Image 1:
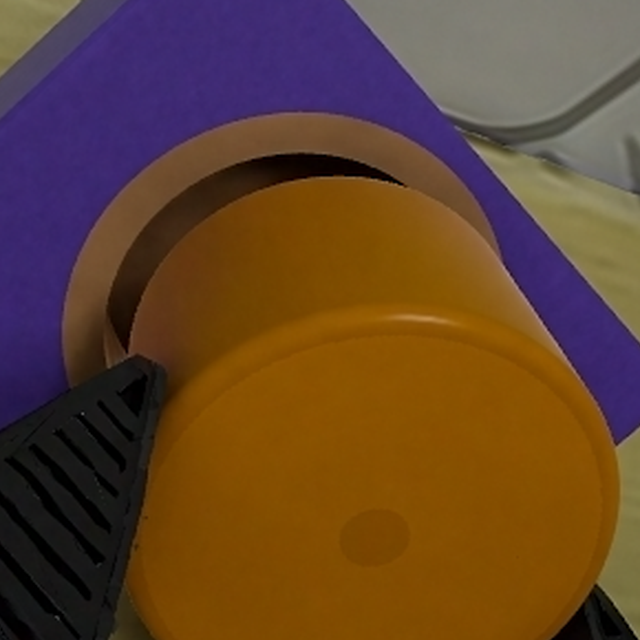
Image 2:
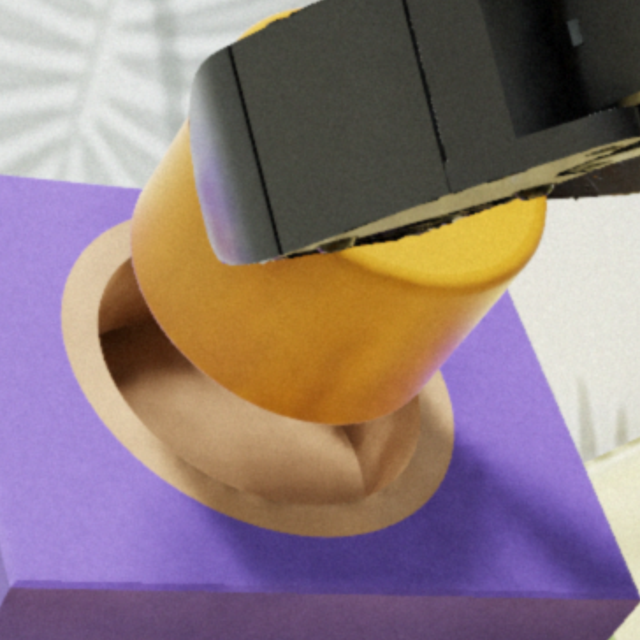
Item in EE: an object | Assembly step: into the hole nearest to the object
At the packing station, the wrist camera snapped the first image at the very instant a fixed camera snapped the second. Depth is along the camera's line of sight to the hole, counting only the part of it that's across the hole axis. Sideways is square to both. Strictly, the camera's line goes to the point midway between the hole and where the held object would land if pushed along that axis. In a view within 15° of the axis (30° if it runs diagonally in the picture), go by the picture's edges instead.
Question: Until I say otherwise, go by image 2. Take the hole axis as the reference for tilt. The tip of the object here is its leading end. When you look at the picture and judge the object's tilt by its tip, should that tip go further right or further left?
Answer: The tip should go further right.

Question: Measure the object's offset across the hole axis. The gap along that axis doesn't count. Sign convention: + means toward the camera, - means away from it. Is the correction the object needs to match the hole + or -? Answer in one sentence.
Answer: The correction is +.

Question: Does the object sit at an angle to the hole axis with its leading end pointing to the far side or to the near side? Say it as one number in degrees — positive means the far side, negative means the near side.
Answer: 4

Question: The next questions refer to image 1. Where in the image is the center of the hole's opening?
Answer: (290, 330)

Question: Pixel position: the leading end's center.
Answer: (324, 351)

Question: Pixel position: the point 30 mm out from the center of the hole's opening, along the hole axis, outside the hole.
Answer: (333, 438)

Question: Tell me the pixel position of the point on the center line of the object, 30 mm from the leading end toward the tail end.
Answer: (363, 496)

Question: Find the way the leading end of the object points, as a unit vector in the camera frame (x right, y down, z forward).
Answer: [-0.08, -0.35, 0.93]

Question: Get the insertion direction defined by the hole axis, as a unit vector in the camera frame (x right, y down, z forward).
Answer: [-0.14, -0.28, 0.95]

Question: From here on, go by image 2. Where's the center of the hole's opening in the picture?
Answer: (262, 365)

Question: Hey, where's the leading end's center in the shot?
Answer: (283, 287)

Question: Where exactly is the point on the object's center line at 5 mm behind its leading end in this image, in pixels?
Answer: (297, 268)

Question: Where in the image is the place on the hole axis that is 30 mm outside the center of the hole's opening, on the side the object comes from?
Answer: (339, 239)

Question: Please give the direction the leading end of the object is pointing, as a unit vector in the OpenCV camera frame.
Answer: [-0.41, 0.56, 0.72]

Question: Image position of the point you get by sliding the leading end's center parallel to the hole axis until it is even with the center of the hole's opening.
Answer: (248, 346)

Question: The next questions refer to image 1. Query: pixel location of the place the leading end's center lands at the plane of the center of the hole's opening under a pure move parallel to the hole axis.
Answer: (304, 307)

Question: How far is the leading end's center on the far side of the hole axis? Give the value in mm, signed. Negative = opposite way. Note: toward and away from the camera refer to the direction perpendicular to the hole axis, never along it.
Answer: -2.7

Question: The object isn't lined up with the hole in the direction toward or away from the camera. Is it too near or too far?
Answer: Too near
